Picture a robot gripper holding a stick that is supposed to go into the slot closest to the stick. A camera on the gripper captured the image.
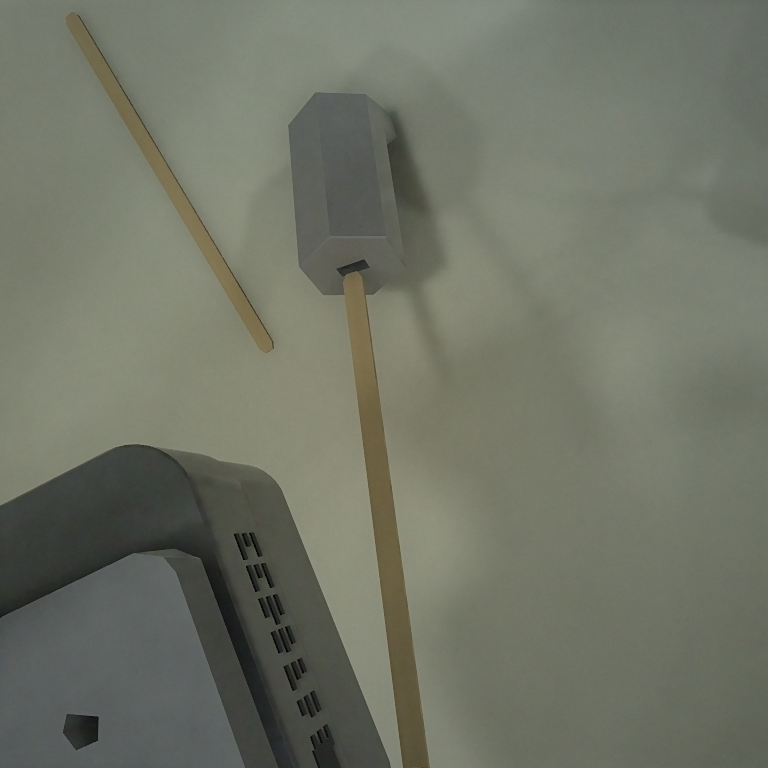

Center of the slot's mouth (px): (353, 268)
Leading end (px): (352, 273)
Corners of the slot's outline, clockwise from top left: (336, 268), (364, 259), (370, 267), (342, 276)
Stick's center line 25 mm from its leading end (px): (362, 355)
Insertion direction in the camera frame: [-0.11, -0.87, 0.48]
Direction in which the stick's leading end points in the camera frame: [-0.13, -0.90, 0.41]
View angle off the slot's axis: 53°
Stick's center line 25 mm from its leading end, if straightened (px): (361, 352)
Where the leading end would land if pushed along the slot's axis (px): (351, 269)
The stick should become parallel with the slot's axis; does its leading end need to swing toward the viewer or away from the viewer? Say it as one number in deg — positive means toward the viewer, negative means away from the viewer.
-5
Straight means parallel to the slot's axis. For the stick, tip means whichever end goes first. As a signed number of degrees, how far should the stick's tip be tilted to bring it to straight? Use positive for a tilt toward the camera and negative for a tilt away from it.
-5°
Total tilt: 5°
